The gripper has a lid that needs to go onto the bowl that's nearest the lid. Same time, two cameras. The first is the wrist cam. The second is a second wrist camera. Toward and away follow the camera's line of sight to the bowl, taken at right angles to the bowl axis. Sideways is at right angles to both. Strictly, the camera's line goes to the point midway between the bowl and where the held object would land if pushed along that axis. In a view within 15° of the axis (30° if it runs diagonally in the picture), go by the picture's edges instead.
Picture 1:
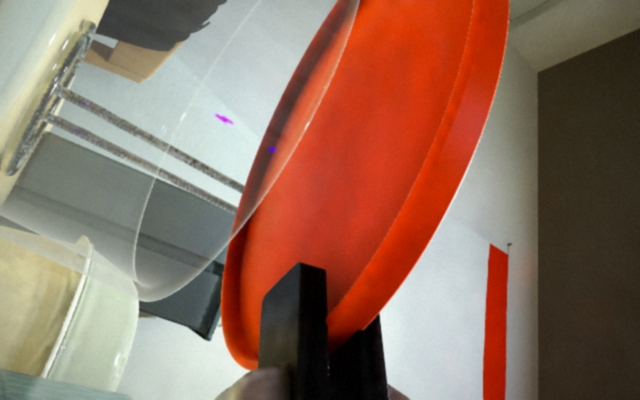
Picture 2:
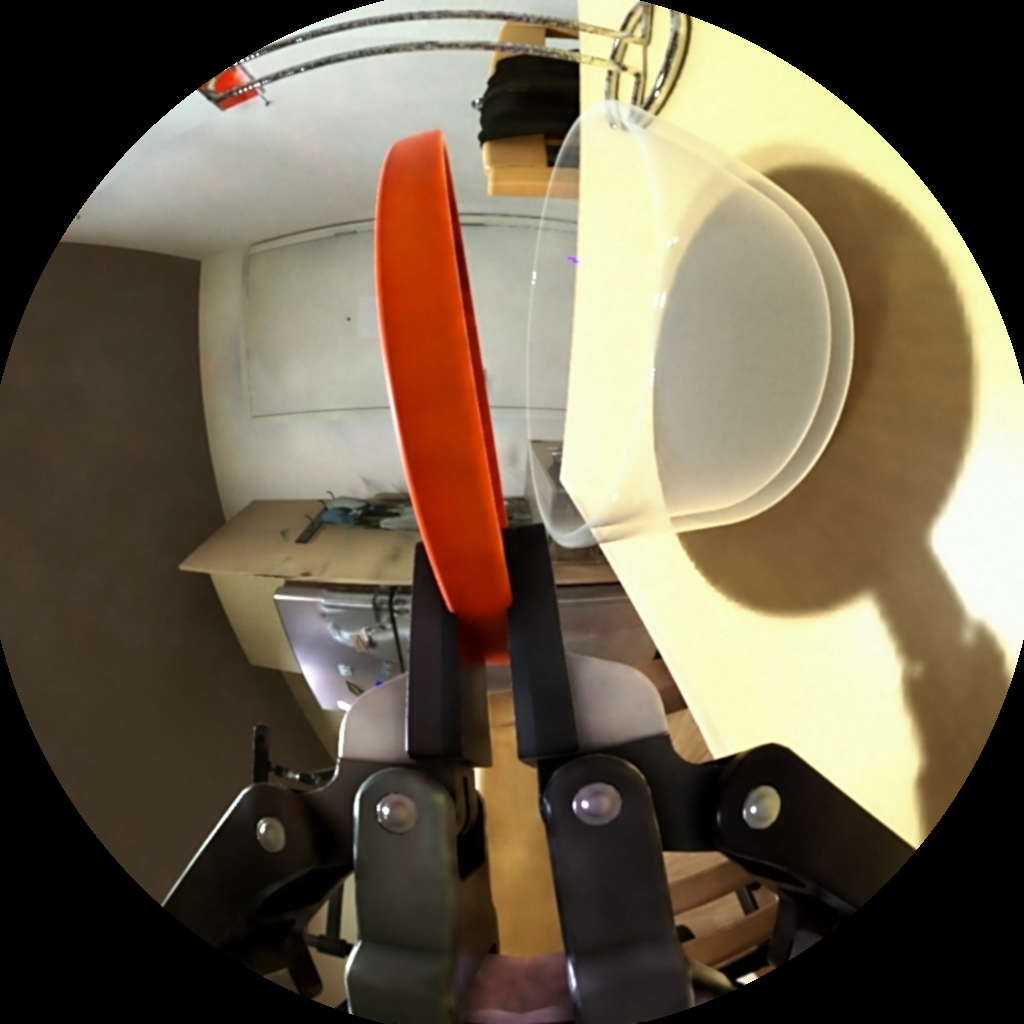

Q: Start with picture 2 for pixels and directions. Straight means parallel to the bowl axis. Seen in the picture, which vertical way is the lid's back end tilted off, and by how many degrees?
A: Down, 11°

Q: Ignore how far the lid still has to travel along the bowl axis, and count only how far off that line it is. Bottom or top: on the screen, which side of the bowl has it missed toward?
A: bottom

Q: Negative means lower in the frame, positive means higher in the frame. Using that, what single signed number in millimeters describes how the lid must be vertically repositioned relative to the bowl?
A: +26.6 mm

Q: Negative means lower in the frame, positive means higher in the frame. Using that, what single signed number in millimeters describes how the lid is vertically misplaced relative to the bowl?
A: -26.6 mm
